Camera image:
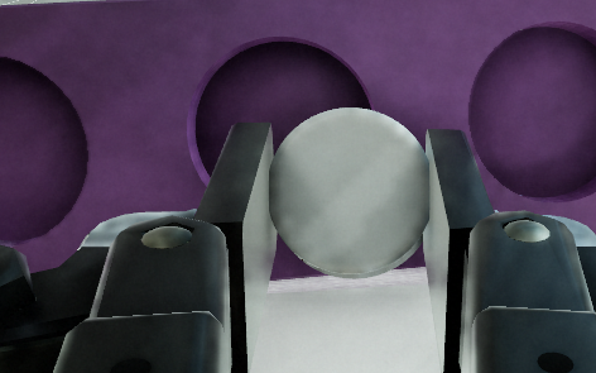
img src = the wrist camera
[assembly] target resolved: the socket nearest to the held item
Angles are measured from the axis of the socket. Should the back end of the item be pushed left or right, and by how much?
Right, 4°
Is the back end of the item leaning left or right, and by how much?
Left, 4°
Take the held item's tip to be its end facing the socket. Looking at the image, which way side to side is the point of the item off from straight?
Right
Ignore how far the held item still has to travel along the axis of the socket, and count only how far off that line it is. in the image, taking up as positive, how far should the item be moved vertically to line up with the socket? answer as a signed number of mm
+11 mm
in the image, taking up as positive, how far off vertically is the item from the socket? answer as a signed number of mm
-11 mm
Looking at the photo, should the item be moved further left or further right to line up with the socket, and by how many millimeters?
Further left, 12 mm
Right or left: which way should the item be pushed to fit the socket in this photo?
It should be pushed to the left.
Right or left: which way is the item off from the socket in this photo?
It's off to the right.
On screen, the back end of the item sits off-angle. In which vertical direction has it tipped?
Up
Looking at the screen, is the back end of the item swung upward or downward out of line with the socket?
upward
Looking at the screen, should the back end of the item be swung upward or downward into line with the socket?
downward
